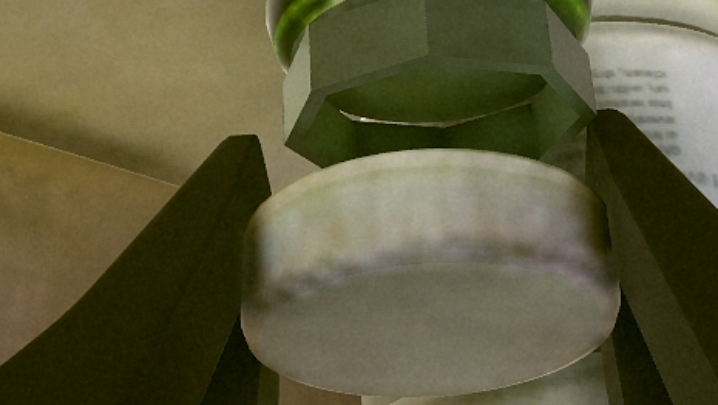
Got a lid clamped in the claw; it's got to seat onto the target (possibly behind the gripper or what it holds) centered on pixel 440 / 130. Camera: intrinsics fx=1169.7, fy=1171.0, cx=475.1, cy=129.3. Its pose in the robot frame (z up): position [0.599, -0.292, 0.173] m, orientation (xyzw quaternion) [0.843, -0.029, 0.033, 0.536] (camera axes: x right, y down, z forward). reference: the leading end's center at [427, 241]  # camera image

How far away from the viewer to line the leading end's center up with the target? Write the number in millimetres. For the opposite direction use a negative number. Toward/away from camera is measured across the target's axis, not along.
-6
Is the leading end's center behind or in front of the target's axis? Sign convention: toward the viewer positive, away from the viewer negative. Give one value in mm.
-6
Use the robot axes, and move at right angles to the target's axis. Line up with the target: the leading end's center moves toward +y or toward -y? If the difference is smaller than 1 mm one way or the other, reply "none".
+y
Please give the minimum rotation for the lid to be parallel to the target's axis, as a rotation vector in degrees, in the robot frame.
[7, 1, 0]
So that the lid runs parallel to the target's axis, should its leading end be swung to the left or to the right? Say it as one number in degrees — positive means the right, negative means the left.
-1
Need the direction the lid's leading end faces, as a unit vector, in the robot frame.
[0.01, -0.12, -0.99]
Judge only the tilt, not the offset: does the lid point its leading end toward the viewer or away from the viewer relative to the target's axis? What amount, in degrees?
7 degrees away
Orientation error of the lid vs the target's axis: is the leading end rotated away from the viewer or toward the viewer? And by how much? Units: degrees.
7 degrees away
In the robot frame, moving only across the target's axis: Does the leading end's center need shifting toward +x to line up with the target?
Yes
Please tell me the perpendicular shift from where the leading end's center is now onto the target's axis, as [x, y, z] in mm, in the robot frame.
[1.9, 5.7, 0.0]
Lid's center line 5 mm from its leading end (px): [430, 292]
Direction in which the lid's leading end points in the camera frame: [-0.07, -0.85, 0.53]
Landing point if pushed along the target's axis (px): [421, 158]
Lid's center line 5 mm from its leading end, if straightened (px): [431, 295]
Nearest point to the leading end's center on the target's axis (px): [447, 216]
